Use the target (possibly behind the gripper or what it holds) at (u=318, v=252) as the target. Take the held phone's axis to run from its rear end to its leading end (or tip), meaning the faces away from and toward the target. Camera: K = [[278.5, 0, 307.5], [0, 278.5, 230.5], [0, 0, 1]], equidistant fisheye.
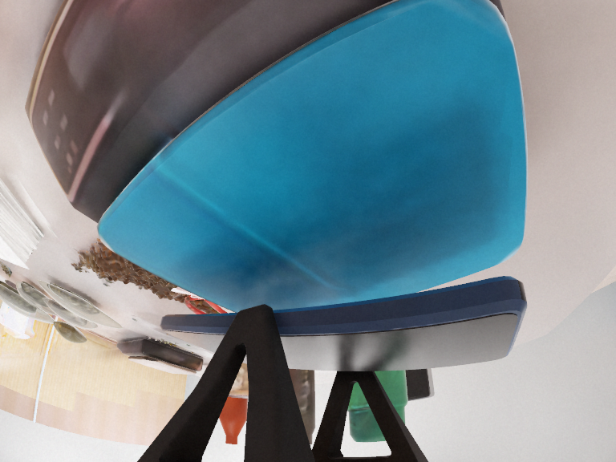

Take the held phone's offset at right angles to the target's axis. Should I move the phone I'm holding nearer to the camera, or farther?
I should move it nearer.

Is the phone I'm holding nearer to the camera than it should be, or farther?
It's farther than it should be.

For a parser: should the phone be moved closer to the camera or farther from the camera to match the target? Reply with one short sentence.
It should be moved closer to the camera.

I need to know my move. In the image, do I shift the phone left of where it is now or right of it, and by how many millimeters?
Right of it, 2 mm

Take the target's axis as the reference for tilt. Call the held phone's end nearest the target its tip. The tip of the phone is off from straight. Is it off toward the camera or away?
toward

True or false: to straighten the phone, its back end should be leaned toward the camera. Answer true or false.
true

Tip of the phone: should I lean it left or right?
Left.

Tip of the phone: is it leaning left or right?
Right.
